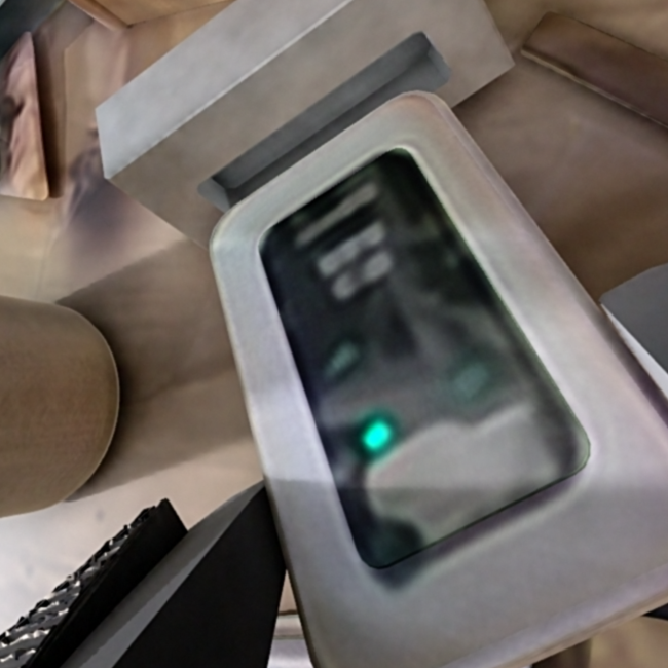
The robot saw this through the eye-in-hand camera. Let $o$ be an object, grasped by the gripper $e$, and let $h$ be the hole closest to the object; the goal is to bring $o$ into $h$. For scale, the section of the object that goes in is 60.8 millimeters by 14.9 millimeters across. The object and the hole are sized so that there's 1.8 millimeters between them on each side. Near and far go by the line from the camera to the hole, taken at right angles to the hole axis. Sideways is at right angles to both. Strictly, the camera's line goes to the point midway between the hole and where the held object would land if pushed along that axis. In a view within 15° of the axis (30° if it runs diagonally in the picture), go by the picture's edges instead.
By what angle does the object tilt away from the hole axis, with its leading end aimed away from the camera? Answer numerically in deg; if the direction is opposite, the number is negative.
1

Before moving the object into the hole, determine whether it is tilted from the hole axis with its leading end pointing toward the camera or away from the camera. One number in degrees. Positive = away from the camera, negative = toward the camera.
1

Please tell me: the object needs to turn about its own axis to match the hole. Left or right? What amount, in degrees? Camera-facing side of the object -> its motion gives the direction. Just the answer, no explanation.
0°

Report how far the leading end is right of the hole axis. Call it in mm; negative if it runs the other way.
-3.8

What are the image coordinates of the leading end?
(321,168)

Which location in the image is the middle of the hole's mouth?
(323,133)

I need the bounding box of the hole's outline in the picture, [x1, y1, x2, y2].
[192, 25, 455, 224]

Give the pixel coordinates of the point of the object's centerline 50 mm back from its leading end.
(405,351)

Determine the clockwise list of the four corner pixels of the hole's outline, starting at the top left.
(192,188), (424,25), (455,77), (238,224)

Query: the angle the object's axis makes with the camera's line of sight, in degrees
46°
